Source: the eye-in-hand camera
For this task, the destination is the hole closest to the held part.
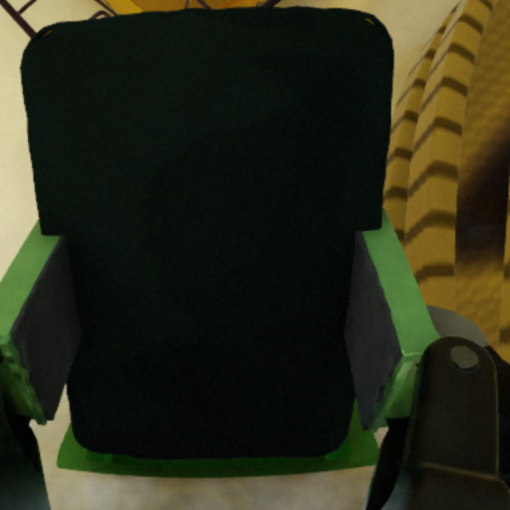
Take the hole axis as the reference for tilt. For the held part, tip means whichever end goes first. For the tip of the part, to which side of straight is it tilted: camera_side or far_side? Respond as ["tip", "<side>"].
["tip", "far_side"]
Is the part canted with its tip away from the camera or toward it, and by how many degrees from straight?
Tip away from the camera, 2°
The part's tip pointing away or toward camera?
away
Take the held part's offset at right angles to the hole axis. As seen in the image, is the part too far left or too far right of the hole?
Too far left
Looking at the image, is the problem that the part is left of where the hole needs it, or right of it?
It's left of it.
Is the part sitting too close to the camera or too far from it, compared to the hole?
Too close
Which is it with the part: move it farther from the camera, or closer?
Move it farther from the camera, 2.9 mm.
